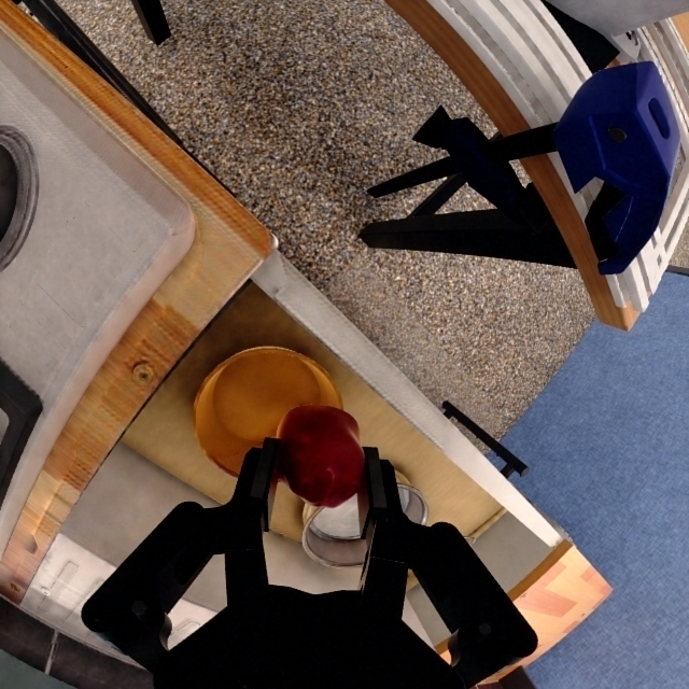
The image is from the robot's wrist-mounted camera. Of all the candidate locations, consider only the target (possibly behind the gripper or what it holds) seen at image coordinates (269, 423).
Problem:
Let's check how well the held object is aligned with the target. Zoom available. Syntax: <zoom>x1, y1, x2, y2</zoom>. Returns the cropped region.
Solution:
<zoom>120, 240, 450, 570</zoom>
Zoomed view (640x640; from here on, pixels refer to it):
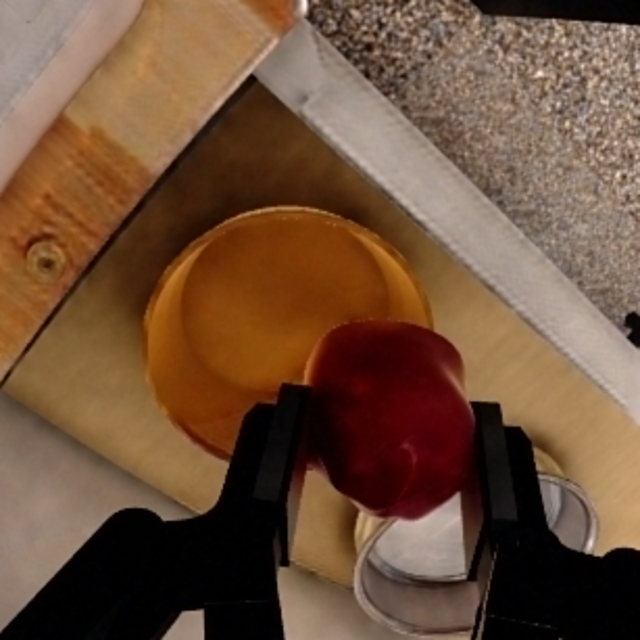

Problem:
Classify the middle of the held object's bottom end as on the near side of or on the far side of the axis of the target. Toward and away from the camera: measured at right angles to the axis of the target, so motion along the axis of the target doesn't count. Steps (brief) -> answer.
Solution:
Leading end at (382, 384), target at (289, 355)
Gap along the axis ≈ 18.2 mm
Pushed straight in, it lands at (370, 351)
Its miss has a component of 15.4 px to the far side
Scale that way ≈ 3.15 px/mm
Offset = 15.4 / 3.15 = 4.9 mm
So: far side

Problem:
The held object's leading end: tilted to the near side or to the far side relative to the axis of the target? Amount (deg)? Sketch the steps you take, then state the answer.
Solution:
Leading end at (382, 384)
30 mm back along its center line: (397, 460)
If it were straight, that would be at (409, 453)
The difference has a component of 4.4 px to the far side
At about 3.49 px/mm, that's 4.4 / 3.49 = 1.3 mm
Its tail end leans asin(1.3 / 30) = 2° that way, so its leading end points to the near side
So: near side, 2°

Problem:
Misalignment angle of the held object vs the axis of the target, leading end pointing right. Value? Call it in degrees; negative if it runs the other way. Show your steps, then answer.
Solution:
Leading end at (382, 384)
30 mm back along its center line: (397, 460)
If it were straight, that would be at (409, 453)
The difference has a component of 12.8 px left
At about 4.54 px/mm, that's 12.8 / 4.54 = 2.8 mm
Its tail end leans asin(2.8 / 30) = 5° that way, so its leading end points right
So: 5
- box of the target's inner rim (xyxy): [149, 218, 427, 465]
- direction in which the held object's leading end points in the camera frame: [-0.17, -0.33, 0.93]
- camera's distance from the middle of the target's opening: 19.0 cm
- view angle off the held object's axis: 35°
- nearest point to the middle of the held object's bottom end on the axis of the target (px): (294, 389)
